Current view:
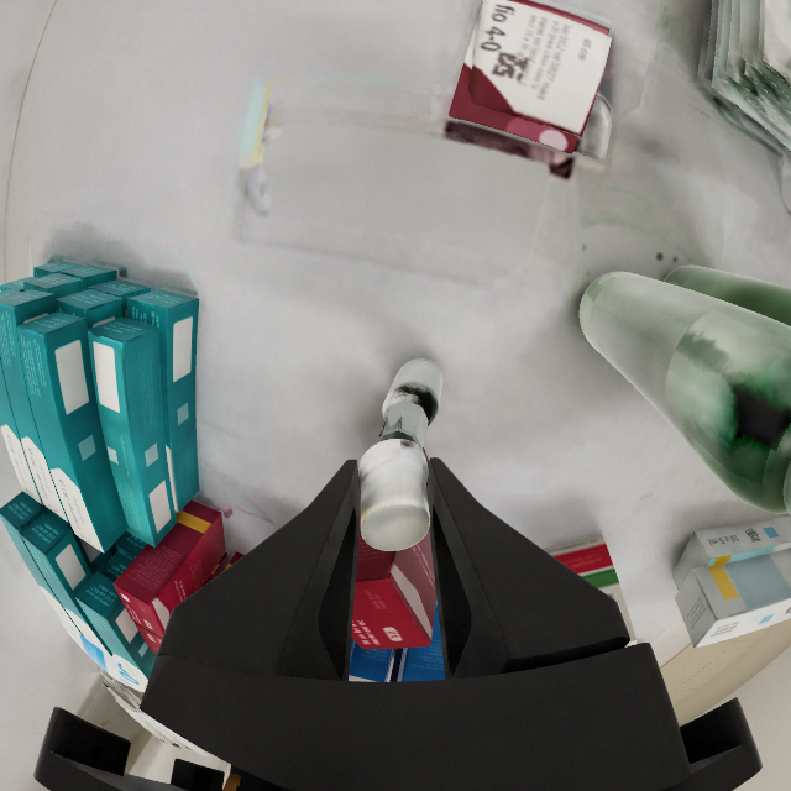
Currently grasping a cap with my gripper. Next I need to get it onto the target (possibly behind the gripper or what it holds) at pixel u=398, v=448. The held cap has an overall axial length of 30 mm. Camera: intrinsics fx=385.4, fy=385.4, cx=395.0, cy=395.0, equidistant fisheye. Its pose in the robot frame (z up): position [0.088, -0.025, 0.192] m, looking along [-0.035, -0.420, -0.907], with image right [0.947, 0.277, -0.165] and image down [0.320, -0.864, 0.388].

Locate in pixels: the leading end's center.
[392, 465]
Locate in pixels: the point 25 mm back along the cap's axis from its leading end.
[394, 517]
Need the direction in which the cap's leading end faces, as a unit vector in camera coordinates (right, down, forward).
[-0.03, -0.40, 0.92]
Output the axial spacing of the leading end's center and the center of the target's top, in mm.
16.8 mm
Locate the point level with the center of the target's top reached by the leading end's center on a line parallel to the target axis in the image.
[400, 440]
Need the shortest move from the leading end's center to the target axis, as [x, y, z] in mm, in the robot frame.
[0.3, -3.7, 0.0]
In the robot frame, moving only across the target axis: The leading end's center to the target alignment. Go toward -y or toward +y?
-y
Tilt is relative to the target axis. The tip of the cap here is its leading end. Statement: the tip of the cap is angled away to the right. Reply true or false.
false
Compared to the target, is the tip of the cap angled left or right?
Left.
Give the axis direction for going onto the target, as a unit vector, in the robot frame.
[0.00, 0.00, -1.00]
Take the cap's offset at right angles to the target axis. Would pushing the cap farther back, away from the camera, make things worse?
No
